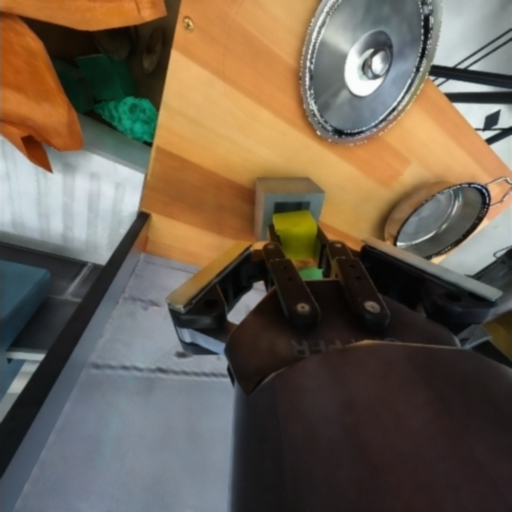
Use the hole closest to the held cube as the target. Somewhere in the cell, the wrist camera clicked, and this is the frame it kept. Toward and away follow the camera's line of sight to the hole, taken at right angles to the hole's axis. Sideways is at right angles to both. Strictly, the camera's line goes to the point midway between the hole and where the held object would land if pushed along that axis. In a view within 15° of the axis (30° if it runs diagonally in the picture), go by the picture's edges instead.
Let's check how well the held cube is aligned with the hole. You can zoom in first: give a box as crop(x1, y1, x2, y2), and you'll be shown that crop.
crop(230, 160, 330, 260)
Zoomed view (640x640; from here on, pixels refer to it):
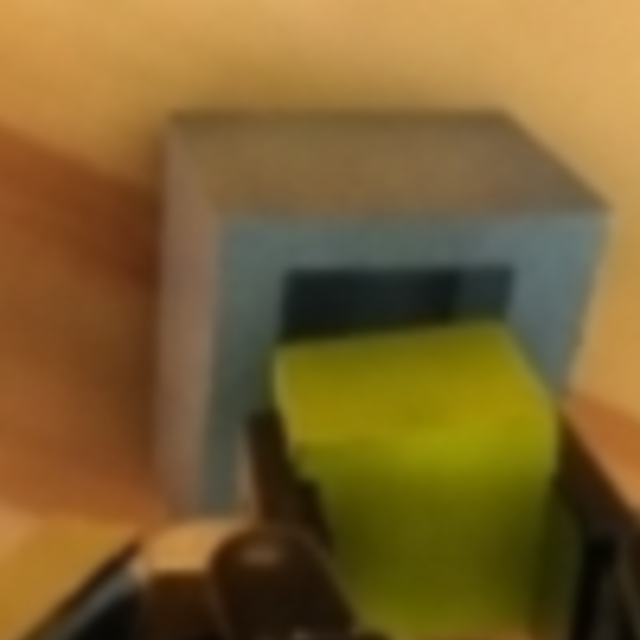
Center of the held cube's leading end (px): [389, 433]
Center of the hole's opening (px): [385, 375]
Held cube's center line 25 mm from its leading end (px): [421, 523]
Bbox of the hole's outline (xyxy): [263, 264, 518, 477]
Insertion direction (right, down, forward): [-0.14, -0.61, 0.78]
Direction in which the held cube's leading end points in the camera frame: [-0.01, -0.55, 0.84]
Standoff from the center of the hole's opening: 3.7 mm
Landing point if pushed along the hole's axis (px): [381, 419]
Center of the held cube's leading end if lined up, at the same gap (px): [392, 389]
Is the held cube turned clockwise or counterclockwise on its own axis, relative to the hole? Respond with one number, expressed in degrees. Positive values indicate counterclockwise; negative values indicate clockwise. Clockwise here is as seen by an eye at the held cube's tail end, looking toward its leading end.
9.0
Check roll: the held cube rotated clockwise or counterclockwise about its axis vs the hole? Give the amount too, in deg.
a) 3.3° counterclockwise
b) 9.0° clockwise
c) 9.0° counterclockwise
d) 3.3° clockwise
c
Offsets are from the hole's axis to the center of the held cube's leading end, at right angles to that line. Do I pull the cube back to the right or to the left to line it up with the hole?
right
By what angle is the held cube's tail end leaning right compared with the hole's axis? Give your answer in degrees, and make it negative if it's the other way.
-3.9
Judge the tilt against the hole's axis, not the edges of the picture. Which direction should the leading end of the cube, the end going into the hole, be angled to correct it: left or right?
left
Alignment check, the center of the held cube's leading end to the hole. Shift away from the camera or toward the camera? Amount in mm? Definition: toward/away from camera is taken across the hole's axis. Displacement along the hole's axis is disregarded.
Toward, 5.9 mm
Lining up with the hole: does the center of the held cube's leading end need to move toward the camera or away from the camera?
Toward
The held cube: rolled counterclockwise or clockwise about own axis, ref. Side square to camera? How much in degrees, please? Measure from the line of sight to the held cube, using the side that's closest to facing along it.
Clockwise, 16.0°
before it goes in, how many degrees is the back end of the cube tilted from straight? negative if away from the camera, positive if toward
+8.4°
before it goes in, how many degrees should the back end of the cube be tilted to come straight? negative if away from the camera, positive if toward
-8.4°
